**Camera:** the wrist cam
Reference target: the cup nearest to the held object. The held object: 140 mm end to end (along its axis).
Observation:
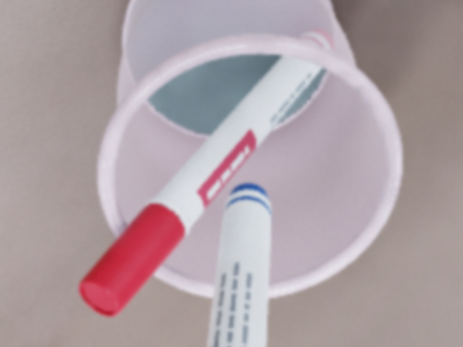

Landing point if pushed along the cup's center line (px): (247, 191)
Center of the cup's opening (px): (252, 185)
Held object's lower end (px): (248, 198)
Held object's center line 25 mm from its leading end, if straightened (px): (258, 250)
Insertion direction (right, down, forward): [-0.10, -0.61, 0.78]
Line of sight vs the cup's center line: 33.0 deg
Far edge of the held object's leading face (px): (251, 215)

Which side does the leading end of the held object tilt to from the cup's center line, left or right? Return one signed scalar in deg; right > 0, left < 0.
8.4

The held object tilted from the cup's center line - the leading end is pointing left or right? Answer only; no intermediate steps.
Right
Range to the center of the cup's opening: 26.1 cm

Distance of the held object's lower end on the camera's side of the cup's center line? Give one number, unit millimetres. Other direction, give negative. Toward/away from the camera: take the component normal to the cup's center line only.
-1.9

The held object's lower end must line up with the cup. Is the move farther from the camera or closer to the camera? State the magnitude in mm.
1.9 mm closer
